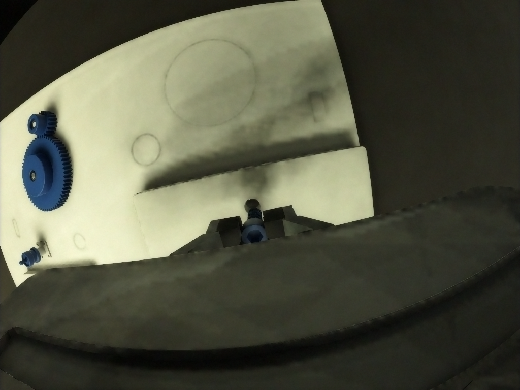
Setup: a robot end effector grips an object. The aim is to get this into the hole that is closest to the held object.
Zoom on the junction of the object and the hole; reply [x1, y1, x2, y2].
[210, 170, 310, 270]
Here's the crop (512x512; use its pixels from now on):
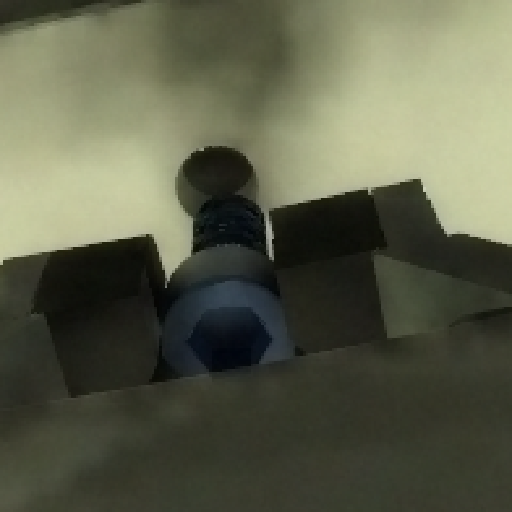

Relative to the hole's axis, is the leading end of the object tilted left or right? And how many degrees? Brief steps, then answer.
Leading end at (229, 226)
20 mm back along its center line: (227, 302)
If it were straight, that would be at (229, 278)
The difference has a component of 1.6 px left
At about 10.37 px/mm, that's 1.6 / 10.37 = 0.2 mm
Its tail end leans asin(0.2 / 20) = 1° that way, so its leading end points right
=> Right, 1 deg

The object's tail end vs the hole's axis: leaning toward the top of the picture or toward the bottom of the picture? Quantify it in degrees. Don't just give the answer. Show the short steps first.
Leading end at (229, 226)
20 mm back along its center line: (227, 302)
If it were straight, that would be at (229, 278)
The difference has a component of 24.4 px toward the bottom of the picture
At about 9.8 px/mm, that's 24.4 / 9.8 = 2.5 mm
Its tail end leans asin(2.5 / 20) = 7° that way, so its leading end points toward the top of the picture
=> Down, 7 deg

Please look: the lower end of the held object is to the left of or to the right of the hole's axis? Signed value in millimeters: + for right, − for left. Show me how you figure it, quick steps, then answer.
Leading end at (229, 226), hole at (216, 185)
Gap along the axis ≈ 3.6 mm
Pushed straight in, it lands at (229, 218)
Its miss has a component of 13.2 px right
Scale that way ≈ 8.75 px/mm
Offset = 13.2 / 8.75 = 1.5 mm
=> 1.5

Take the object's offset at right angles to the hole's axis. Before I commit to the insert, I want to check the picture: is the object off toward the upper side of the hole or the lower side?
It's off toward the lower side in the picture.

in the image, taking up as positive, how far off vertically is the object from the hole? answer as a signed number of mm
-3.8 mm

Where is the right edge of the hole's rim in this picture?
(256, 185)

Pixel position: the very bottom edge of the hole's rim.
(216, 224)

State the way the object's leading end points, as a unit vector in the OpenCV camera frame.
[-0.01, -0.30, 0.95]

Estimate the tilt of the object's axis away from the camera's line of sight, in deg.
22 deg

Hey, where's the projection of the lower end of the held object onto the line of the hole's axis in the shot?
(216, 193)
